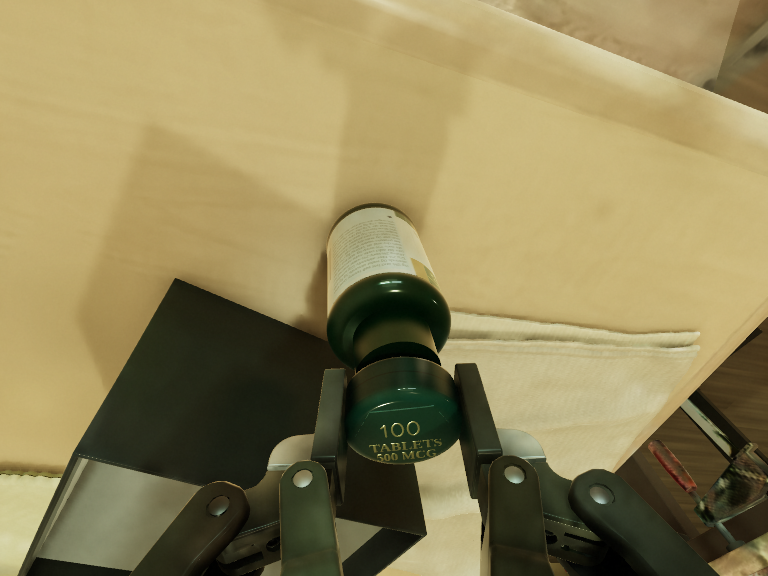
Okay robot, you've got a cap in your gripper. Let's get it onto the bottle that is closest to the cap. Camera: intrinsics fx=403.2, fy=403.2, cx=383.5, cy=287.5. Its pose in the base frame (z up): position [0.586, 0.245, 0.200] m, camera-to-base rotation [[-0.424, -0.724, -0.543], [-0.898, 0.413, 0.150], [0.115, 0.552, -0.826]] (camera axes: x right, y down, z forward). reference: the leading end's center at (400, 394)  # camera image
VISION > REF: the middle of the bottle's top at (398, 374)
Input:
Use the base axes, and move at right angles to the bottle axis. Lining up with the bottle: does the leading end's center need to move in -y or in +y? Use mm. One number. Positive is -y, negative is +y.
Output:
2.4
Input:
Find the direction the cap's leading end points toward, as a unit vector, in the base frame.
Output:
[0.00, -0.08, -1.00]
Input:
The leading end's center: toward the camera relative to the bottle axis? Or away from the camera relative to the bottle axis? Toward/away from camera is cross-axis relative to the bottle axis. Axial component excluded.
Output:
away
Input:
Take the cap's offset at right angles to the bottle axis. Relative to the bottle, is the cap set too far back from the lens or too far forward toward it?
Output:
Too far back from the lens, 6.1 mm.
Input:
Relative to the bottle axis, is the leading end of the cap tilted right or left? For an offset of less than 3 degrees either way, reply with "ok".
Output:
right
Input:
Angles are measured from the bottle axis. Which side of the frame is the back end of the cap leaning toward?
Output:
Left
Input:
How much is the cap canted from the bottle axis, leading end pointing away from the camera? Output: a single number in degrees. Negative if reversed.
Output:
-1.4
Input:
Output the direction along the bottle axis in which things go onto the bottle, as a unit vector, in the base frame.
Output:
[0.00, 0.00, -1.00]
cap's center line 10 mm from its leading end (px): (402, 418)
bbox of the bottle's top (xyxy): [355, 341, 441, 404]
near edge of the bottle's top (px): (392, 342)
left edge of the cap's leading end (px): (346, 402)
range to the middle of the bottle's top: 14.6 cm
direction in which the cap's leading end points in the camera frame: [-0.04, -0.58, 0.81]
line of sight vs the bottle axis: 46.6 degrees
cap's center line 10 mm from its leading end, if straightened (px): (405, 418)
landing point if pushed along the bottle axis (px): (399, 386)
